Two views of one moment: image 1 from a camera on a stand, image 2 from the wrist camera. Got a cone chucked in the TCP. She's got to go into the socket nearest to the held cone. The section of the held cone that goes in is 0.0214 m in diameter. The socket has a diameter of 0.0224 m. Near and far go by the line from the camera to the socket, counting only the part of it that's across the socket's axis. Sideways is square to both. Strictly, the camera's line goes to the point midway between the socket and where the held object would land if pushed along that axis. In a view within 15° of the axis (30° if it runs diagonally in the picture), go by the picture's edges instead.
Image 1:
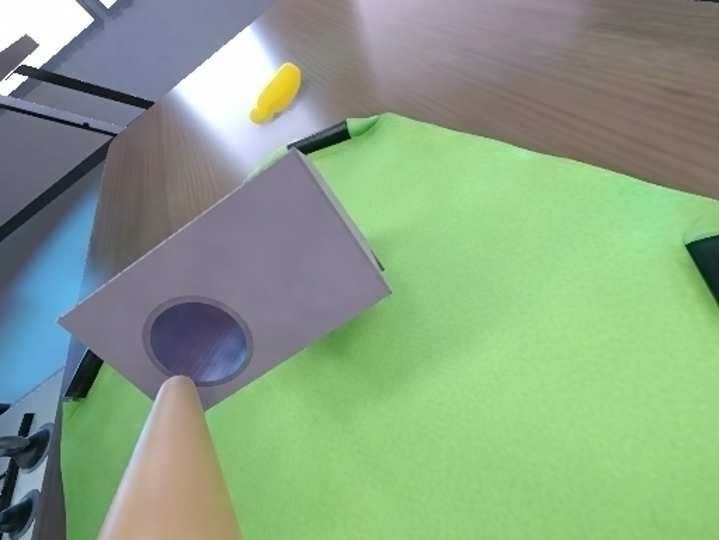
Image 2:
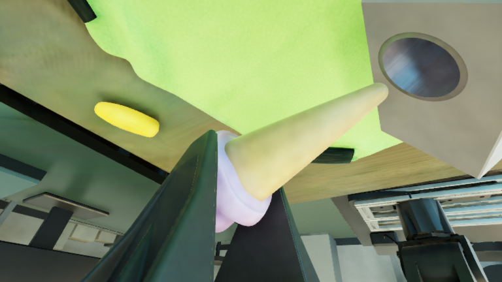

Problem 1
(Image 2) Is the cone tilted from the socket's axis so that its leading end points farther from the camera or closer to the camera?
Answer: Closer
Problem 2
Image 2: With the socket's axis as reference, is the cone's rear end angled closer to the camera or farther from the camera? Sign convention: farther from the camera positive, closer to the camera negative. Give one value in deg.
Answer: 21
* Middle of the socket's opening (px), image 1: (199, 343)
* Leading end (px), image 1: (178, 379)
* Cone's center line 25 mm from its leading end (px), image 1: (169, 514)
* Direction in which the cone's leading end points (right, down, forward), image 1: [-0.43, -0.51, 0.74]
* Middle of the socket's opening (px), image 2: (416, 69)
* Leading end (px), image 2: (386, 86)
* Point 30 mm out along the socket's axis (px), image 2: (344, 135)
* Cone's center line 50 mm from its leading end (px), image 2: (259, 161)
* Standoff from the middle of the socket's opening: 10.1 mm
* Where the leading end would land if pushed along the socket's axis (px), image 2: (411, 64)
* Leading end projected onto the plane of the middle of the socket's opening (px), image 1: (199, 351)
